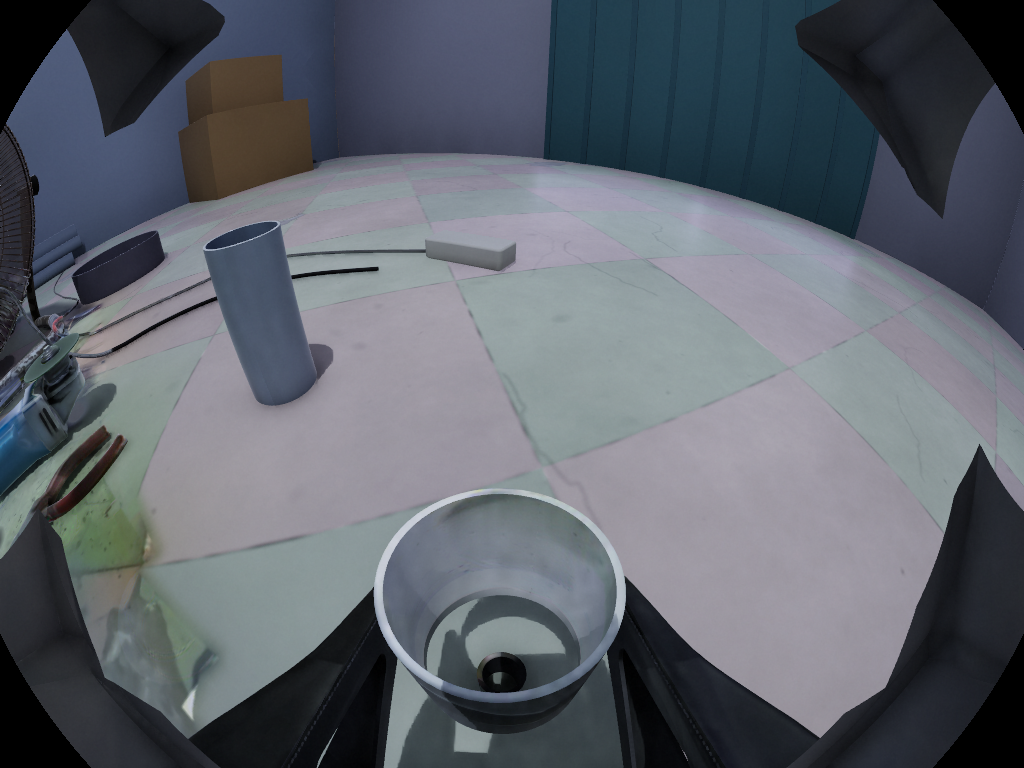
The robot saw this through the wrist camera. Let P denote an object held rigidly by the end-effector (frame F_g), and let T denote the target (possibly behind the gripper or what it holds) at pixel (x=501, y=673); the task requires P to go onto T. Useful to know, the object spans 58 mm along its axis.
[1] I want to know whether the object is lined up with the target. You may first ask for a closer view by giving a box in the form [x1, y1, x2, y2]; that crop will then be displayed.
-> [390, 498, 660, 768]
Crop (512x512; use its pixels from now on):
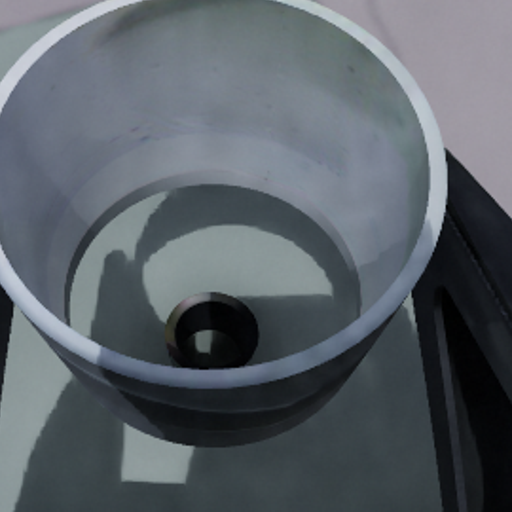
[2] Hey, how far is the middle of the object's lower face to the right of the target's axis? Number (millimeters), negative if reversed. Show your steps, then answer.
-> Lower end at (212, 304), target at (211, 333)
Gap along the axis ≈ 16.1 mm
Pushed straight on, it lands at (211, 320)
Its miss has a component of 0.0 px right
Scale that way ≈ 5.24 px/mm
Offset = 0.0 / 5.24 = 0.0 mm
Answer: 0.0
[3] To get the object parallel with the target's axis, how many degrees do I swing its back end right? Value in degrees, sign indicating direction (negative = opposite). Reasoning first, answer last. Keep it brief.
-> Lower end at (212, 304)
50 mm back along its center line: (208, 186)
If it were straight, that would be at (217, 220)
The difference has a component of 10.1 px left
At about 8.5 px/mm, that's 10.1 / 8.5 = 1.2 mm
Its back end leans asin(1.2 / 50) = 1° that way, so its lower end points right
Answer: 1
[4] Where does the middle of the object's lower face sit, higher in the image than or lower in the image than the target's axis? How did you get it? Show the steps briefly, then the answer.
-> Lower end at (212, 304), target at (211, 333)
Gap along the axis ≈ 16.1 mm
Pushed straight on, it lands at (211, 320)
Its miss has a component of 13.5 px toward the top of the picture
Scale that way ≈ 4.72 px/mm
Offset = 13.5 / 4.72 = 2.9 mm
Answer: higher
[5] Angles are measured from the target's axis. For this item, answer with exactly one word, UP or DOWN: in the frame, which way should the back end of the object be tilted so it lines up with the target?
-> DOWN
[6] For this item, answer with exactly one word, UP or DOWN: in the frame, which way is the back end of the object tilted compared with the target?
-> UP
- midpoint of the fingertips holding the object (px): (211, 186)
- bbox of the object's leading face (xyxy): [58, 176, 367, 447]
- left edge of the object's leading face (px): (59, 295)
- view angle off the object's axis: 17°
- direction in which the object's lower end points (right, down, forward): [-0.01, 0.84, 0.54]
